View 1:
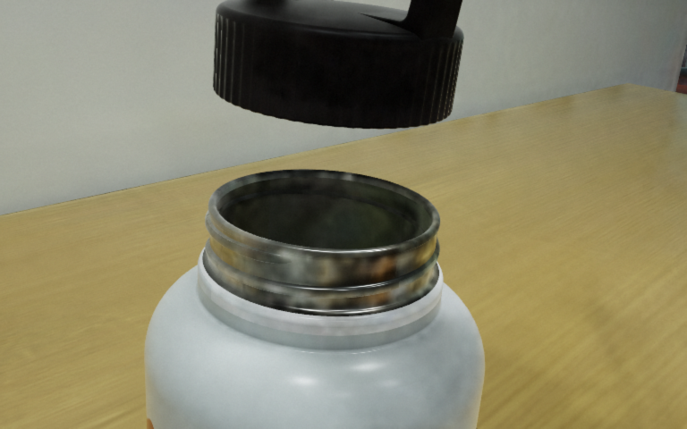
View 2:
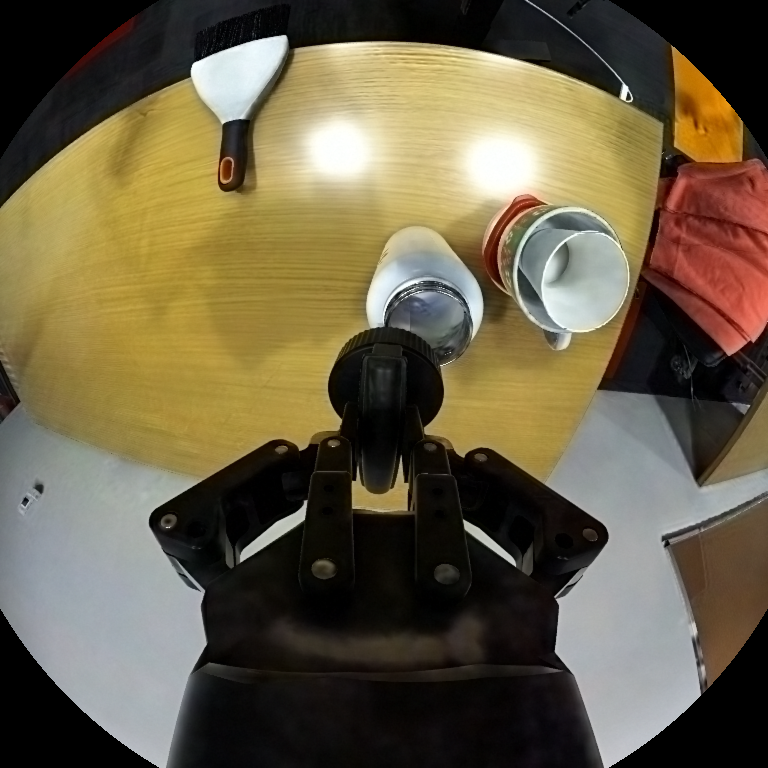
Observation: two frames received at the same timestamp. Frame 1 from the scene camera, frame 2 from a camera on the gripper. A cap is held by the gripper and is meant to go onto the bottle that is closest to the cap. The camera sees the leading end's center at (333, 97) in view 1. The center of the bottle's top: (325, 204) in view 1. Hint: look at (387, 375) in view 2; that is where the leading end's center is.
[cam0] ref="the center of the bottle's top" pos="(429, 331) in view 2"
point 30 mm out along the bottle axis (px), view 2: (432, 354)
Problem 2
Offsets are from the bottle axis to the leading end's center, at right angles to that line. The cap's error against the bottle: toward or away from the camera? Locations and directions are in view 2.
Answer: Away
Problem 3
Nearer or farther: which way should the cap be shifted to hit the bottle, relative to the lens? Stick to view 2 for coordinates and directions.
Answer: Nearer
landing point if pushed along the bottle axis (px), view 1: (327, 164)
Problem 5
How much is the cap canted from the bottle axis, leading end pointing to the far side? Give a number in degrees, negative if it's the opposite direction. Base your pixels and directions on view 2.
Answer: +1
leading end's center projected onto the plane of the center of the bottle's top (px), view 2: (389, 359)
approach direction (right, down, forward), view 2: [0.07, -0.57, 0.82]
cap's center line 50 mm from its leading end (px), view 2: (381, 427)
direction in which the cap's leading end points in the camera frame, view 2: [0.07, -0.56, 0.83]
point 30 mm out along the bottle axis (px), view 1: (335, 86)
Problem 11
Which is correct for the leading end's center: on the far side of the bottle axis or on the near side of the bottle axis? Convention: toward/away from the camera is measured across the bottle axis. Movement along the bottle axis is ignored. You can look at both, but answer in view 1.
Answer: far side
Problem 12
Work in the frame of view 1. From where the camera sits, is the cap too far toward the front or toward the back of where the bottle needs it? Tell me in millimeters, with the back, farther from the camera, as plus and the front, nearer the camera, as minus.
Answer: +34.2 mm
